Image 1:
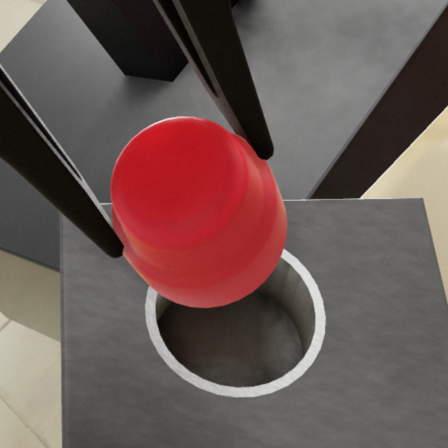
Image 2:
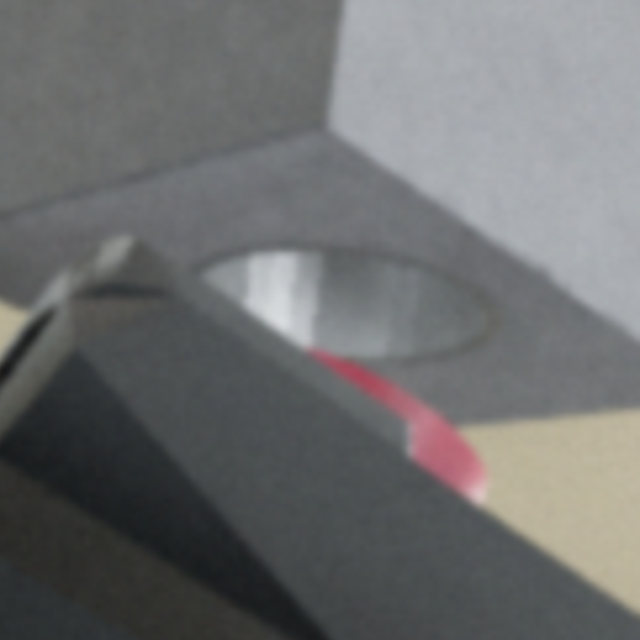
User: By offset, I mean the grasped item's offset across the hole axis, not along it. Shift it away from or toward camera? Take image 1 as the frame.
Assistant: Toward
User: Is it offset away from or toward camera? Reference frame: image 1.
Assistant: Away
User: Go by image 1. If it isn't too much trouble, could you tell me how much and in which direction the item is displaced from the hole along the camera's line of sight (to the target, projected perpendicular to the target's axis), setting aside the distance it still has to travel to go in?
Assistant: 8 mm away from the camera
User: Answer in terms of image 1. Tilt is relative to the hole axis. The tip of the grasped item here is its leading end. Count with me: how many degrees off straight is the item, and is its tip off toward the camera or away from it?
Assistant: 17 degrees, away from the camera.
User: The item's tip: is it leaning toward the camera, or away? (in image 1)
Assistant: away
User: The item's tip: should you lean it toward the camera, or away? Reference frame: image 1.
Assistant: toward
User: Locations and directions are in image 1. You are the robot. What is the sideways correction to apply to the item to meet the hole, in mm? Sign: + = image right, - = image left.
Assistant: +9 mm
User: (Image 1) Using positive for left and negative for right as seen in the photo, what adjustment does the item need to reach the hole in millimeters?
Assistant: -9 mm
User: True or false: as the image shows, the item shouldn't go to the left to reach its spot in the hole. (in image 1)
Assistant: True
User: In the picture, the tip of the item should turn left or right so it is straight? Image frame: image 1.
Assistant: left
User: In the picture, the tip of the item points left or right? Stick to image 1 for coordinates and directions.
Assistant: right
